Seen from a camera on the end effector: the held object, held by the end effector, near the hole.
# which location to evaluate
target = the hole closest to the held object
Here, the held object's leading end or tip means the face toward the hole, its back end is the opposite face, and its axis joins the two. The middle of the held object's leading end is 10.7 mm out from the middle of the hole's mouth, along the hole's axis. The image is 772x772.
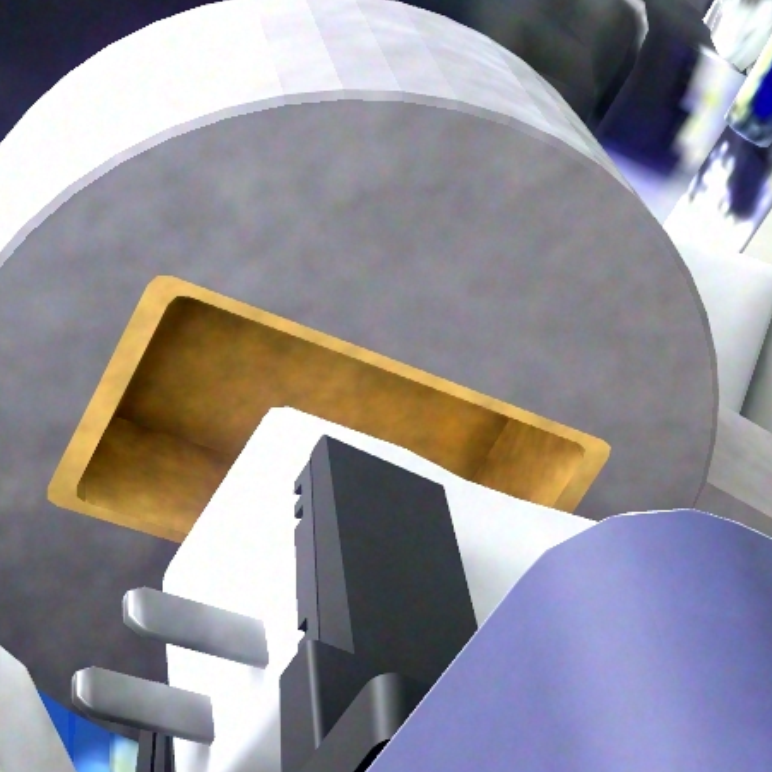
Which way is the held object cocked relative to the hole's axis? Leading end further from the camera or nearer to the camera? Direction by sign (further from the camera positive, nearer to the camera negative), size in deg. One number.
-5.8
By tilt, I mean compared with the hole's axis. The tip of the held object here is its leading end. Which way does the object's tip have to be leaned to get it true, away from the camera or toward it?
Away
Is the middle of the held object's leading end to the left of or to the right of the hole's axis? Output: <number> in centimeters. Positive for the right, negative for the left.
+0.78
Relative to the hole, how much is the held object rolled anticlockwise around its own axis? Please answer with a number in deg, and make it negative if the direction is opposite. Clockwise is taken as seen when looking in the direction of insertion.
-1.8
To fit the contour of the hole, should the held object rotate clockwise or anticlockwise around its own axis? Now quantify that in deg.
Anticlockwise, 1.8°
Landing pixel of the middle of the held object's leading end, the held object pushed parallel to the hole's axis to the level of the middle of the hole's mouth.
(407, 507)
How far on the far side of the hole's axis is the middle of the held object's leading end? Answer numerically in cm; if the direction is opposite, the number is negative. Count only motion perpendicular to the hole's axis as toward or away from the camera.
+0.93
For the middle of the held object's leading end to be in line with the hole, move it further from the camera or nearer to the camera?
Nearer
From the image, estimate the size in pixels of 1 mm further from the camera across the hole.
6.0
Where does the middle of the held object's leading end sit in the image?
(422, 553)
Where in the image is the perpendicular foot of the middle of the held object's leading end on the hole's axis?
(350, 516)
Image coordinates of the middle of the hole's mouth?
(338, 471)
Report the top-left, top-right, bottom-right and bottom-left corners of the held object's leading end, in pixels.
(272, 395), (668, 536), (544, 684), (158, 572)
